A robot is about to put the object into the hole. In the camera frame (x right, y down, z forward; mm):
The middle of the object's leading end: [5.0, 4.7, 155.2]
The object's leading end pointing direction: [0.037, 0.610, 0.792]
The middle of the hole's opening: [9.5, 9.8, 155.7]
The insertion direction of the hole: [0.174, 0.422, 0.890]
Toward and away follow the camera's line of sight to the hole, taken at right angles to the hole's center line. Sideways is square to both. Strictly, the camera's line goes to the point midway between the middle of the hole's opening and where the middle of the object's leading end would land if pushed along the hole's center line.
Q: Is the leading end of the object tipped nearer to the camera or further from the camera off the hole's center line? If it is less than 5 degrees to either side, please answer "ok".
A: Nearer

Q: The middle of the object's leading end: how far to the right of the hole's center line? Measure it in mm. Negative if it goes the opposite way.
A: -2.5

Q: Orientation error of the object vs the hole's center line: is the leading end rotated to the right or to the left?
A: Left

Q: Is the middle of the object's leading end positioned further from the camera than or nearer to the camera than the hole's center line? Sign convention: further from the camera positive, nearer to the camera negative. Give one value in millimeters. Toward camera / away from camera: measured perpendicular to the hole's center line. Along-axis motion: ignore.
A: +5.4
